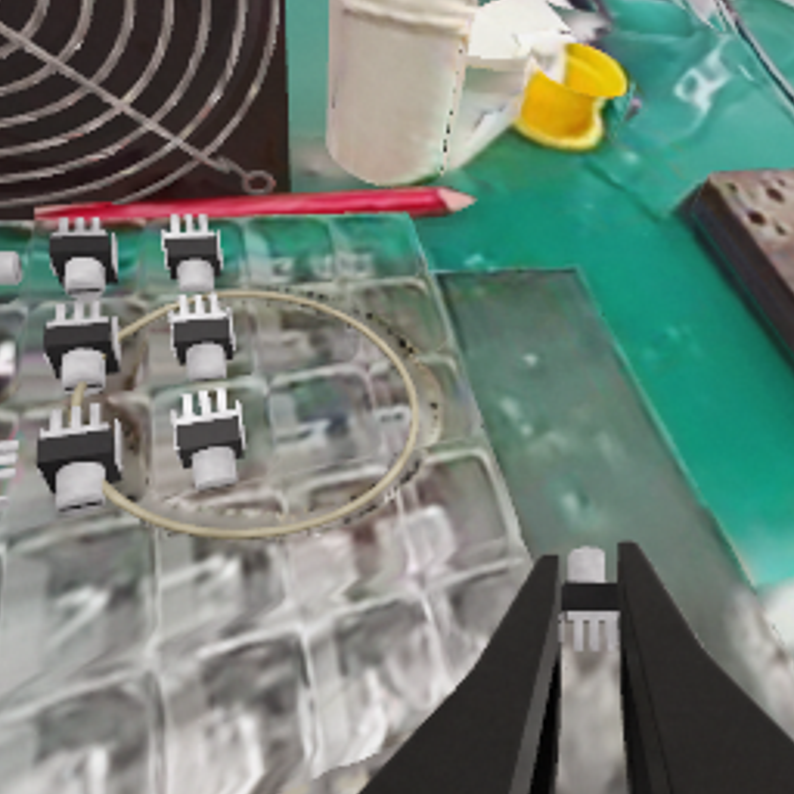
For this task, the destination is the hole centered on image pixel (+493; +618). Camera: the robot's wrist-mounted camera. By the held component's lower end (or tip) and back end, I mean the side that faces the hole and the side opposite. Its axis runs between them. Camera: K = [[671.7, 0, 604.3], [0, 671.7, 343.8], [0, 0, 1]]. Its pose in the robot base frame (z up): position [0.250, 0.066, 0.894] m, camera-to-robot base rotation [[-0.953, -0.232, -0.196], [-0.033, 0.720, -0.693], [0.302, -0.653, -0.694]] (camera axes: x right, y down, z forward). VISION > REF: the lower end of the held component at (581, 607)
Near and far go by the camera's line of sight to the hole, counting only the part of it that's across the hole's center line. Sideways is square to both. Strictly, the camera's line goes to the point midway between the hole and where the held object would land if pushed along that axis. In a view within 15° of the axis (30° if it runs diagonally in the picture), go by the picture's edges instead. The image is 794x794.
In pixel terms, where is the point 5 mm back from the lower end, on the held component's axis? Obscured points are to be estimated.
(588, 602)
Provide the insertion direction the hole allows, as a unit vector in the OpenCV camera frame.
[-0.30, 0.65, 0.69]
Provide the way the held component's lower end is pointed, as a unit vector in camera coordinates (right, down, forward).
[-0.25, 0.52, 0.82]
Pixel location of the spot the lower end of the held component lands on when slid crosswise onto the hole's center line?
(497, 609)
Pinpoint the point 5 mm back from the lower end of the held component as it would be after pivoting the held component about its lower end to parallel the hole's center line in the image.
(589, 596)
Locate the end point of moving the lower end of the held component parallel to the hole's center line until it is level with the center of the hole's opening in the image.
(575, 616)
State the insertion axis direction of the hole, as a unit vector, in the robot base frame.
[0.00, 0.00, -1.00]
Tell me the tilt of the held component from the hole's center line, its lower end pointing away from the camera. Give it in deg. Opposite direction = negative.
+11
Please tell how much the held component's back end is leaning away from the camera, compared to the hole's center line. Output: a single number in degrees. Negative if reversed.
-11
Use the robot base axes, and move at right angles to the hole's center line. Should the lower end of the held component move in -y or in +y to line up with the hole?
+y
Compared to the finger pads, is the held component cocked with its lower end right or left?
Left
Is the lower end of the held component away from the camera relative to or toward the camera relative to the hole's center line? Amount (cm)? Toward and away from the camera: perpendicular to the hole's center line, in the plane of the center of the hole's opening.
Away, 0.86 cm
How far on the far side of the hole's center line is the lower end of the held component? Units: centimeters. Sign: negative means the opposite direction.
+0.86
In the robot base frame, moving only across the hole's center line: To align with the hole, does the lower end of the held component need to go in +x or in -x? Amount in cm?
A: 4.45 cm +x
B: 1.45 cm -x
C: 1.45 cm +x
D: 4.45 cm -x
C
